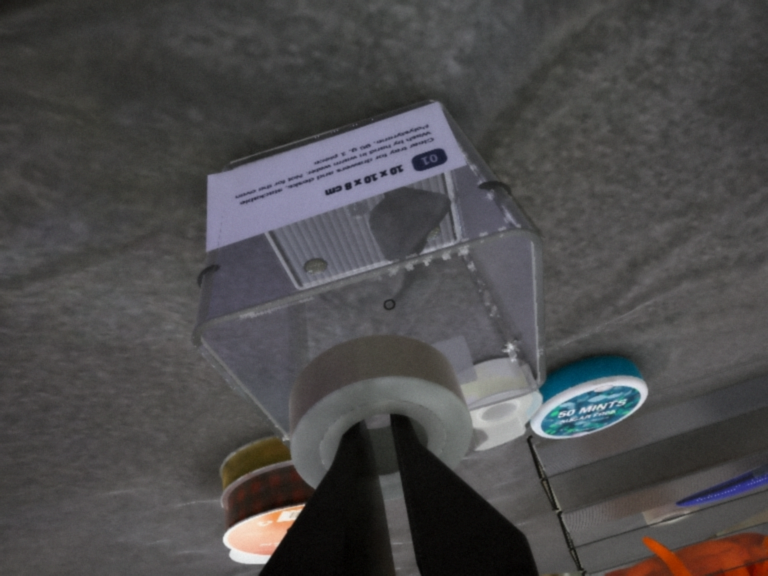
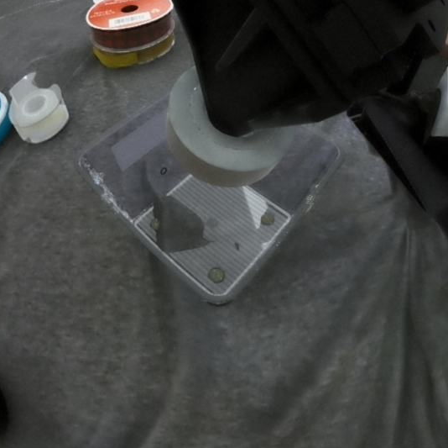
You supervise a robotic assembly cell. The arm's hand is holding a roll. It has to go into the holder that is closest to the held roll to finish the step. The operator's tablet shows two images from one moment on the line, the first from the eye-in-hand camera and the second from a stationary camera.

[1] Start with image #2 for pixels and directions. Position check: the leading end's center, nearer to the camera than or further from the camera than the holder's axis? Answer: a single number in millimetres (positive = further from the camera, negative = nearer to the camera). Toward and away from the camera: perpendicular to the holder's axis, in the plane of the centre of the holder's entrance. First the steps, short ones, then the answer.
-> Image #2: leading end at [225, 131], holder at [209, 155]
Image #1: leading end at [375, 399], holder at [395, 365]
Let g be the gap along the axis, d the offset away from image #2's camera, and s the offset to the right in image #2
s ≈ 7.1 mm
In image #2 it looks 10.6 mm out along the axis: 0.61 g + 0.79 d - 0.03 s = 10.6
In image #1 it looks 8.9 mm out along the axis: 0.87 g + 0.36 d - 0.34 s = 8.9
Solving: g = 10.8 mm, d = 5.4 mm
So: 5.4

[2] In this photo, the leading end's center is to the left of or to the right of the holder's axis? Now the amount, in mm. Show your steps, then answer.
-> Leading end at [225, 131], holder at [209, 155]
Gap along the axis ≈ 10.8 mm
Pushed straight in, it lands at [224, 146]
Its miss has a component of 15.1 px to the right
Scale that way ≈ 2.13 px/mm
Offset = 15.1 / 2.13 = 7.1 mm
So: 7.1 mm right

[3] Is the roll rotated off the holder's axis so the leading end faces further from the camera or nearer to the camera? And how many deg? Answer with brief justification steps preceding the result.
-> Leading end at [225, 131]
10 mm back along its center line: [230, 119]
If it were straight, that would be at [225, 115]
The difference has a component of 3.4 px nearer to the camera
At about 1.68 px/mm, that's 3.4 / 1.68 = 2.0 mm
Its back end leans asin(2.0 / 10) = 12° that way, so its leading end points further from the camera
So: 12° further

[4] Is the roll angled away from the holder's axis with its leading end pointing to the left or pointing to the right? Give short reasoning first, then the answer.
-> Leading end at [225, 131]
10 mm back along its center line: [230, 119]
If it were straight, that would be at [225, 115]
The difference has a component of 4.8 px to the right
At about 2.36 px/mm, that's 4.8 / 2.36 = 2.0 mm
Its back end leans asin(2.0 / 10) = 12° that way, so its leading end points to the left
So: left
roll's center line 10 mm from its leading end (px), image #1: [379, 423]
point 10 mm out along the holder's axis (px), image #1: [402, 392]
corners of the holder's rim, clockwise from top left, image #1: [190, 332], [533, 229], [540, 388], [302, 456]
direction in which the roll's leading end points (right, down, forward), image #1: [-0.14, -0.58, 0.80]
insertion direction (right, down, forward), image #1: [-0.20, -0.78, 0.60]
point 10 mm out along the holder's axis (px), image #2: [209, 141]
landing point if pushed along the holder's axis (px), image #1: [368, 370]

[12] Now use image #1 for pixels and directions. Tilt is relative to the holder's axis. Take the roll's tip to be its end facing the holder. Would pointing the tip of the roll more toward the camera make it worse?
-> No

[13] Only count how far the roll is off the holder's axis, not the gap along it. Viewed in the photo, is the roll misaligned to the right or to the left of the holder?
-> Left

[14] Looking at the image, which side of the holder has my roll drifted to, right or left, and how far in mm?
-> Left, 8.8 mm
